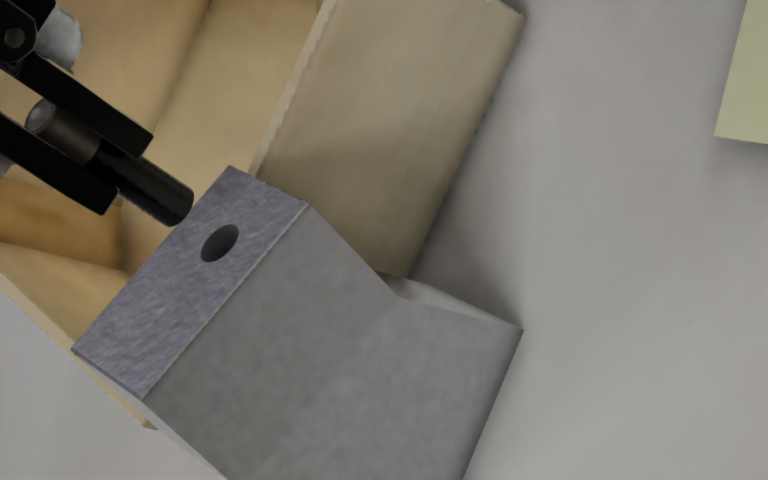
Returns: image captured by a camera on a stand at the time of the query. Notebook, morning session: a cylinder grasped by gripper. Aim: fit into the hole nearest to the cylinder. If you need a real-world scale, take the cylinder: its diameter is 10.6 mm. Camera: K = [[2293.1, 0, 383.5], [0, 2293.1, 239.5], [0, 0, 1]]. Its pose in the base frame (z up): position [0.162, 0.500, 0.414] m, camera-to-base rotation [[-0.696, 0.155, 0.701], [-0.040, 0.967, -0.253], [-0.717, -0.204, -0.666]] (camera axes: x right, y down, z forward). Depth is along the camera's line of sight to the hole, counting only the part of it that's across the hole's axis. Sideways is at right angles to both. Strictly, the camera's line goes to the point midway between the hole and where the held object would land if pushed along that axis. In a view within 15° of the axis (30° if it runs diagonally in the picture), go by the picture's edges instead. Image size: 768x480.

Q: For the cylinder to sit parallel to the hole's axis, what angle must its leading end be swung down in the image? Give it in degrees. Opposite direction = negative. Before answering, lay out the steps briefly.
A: Leading end at (178, 207)
30 mm back along its center line: (83, 145)
If it were straight, that would be at (95, 125)
The difference has a component of 22.5 px down in the image
At about 4.44 px/mm, that's 22.5 / 4.44 = 5.1 mm
Its tail end leans asin(5.1 / 30) = 10° that way, so its leading end points up in the image
=> 10

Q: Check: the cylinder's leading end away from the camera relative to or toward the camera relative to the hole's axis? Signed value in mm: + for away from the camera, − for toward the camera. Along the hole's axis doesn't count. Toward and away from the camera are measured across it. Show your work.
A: Leading end at (178, 207), hole at (219, 243)
Gap along the axis ≈ 12.8 mm
Pushed straight in, it lands at (212, 240)
Its miss has a component of 6.8 px away from the camera
Scale that way ≈ 2.15 px/mm
Offset = 6.8 / 2.15 = 3.2 mm
=> 3.2

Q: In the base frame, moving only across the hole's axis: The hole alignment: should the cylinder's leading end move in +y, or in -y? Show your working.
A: Move down in the image ≈ -0.8 mm, along [0.56, 0.73, 0.39]
Move away from the camera ≈ -3.2 mm, along [0.82, -0.54, -0.18]
y: -0.8 × 0.73 + -3.2 × -0.54 = 1.1 mm
=> +y

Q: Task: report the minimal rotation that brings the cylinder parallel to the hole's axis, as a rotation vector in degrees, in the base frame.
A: [10, -3, 0]

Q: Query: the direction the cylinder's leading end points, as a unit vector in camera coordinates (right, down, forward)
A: [0.66, 0.46, 0.60]
